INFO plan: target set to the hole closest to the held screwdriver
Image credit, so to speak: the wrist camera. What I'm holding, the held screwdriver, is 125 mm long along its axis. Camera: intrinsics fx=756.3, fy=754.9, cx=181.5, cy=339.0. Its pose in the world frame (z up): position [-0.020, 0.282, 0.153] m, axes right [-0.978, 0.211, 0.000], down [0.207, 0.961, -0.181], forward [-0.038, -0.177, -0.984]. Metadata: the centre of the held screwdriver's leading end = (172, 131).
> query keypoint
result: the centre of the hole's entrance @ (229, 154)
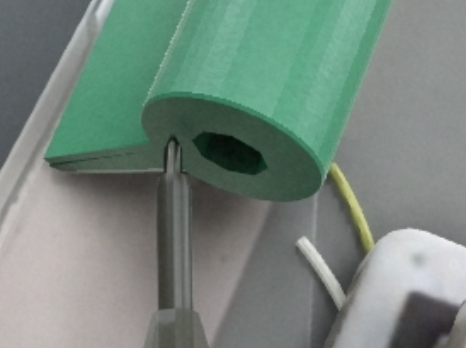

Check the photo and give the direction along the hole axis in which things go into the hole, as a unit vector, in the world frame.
[-0.55, -0.83, 0.00]
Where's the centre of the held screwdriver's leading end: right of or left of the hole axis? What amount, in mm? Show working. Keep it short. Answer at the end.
Leading end at (172, 131), hole at (229, 154)
Gap along the axis ≈ 0.4 mm
Pushed straight in, it lands at (173, 129)
Its miss has a component of 61.6 px left
Scale that way ≈ 6.21 px/mm
Offset = 61.6 / 6.21 = 9.9 mm
Answer: left, 9.9 mm
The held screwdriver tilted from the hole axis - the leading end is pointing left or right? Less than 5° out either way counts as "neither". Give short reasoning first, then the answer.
Leading end at (172, 131)
30 mm back along its center line: (175, 313)
If it were straight, that would be at (101, 299)
The difference has a component of 73.7 px right
At about 6.5 px/mm, that's 73.7 / 6.5 = 11.3 mm
Its tail end leans asin(11.3 / 30) = 22° that way, so its leading end points left
Answer: left
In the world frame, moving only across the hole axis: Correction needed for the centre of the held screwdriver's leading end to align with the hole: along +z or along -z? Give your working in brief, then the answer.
Move right ≈ 9.9 mm, along [-0.82, 0.55, -0.14]
Move farther from the camera ≈ 0.1 mm, along [0.12, -0.08, -0.99]
z: 9.9 × -0.14 + 0.1 × -0.99 = -1.5 mm
Answer: -z
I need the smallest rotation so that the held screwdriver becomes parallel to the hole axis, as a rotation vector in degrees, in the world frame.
[0, 0, -22]
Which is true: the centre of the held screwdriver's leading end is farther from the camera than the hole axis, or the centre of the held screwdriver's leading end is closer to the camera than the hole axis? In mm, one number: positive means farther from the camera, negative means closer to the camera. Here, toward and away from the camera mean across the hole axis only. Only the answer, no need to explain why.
-0.1
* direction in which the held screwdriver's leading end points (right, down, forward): [-0.02, -0.98, 0.17]
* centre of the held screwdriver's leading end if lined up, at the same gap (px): (229, 156)
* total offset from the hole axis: 9.9 mm
